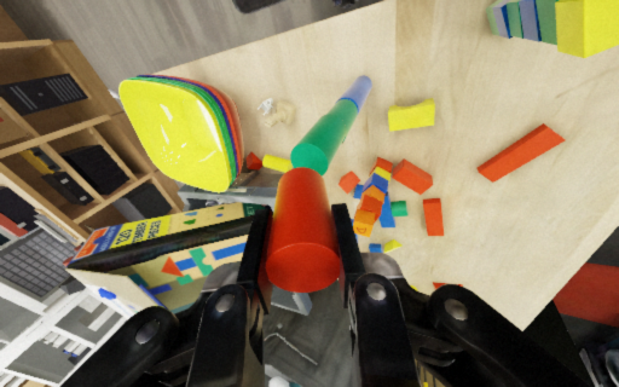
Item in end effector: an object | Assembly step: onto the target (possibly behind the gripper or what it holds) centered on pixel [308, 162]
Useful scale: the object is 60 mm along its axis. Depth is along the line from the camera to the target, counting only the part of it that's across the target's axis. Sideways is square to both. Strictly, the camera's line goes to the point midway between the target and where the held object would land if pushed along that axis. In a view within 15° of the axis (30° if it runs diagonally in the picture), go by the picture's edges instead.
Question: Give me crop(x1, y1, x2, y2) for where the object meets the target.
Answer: crop(150, 120, 340, 310)
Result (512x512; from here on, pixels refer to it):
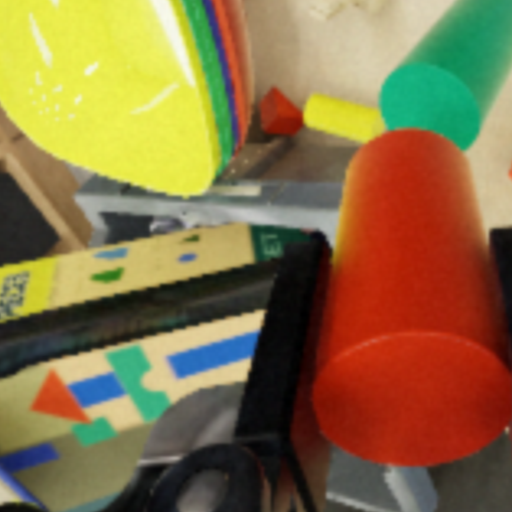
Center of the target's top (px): [427, 114]
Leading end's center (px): [409, 185]
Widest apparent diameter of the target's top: 110 px
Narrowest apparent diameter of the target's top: 86 px
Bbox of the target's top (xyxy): [378, 64, 479, 160]
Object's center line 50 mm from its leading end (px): [414, 354]
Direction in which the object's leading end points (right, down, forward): [-0.04, -0.55, 0.84]
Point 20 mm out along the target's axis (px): [399, 156]
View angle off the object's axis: 32°

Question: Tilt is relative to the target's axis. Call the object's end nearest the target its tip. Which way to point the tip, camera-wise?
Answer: Toward the camera.

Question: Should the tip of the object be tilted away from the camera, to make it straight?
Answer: No

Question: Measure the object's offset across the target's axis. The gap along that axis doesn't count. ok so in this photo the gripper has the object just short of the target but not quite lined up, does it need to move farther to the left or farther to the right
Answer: farther to the left

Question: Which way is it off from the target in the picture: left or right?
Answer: Right

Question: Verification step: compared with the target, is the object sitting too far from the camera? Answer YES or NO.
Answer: NO

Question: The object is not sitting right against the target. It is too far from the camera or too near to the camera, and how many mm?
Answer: Too near to the camera, by 3.2 mm.
